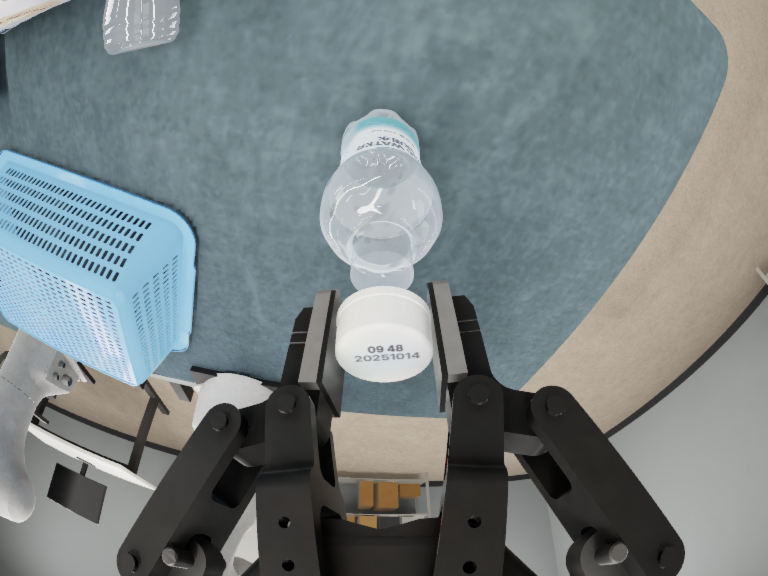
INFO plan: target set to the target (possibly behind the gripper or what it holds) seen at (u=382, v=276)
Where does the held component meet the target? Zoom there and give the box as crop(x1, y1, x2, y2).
crop(290, 160, 520, 390)
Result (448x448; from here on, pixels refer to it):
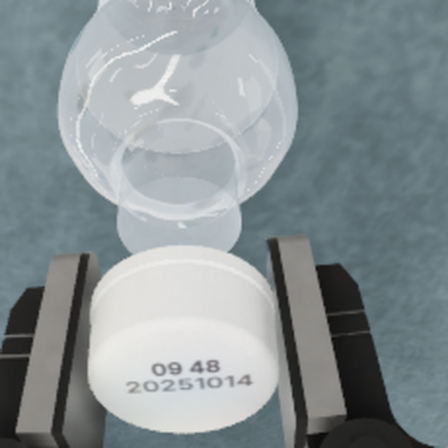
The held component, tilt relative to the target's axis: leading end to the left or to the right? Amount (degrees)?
Right, 1°
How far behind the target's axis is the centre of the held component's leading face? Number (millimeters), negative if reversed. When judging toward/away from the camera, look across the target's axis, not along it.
-4.4
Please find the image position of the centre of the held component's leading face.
[183, 313]
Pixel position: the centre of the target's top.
[179, 225]
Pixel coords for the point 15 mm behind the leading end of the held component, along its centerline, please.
[183, 387]
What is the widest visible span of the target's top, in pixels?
125 px
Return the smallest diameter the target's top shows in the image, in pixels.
93 px
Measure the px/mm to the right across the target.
5.0
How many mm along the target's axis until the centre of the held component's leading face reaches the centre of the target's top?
26.6 mm
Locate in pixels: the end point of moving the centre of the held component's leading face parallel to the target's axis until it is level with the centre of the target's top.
[181, 209]
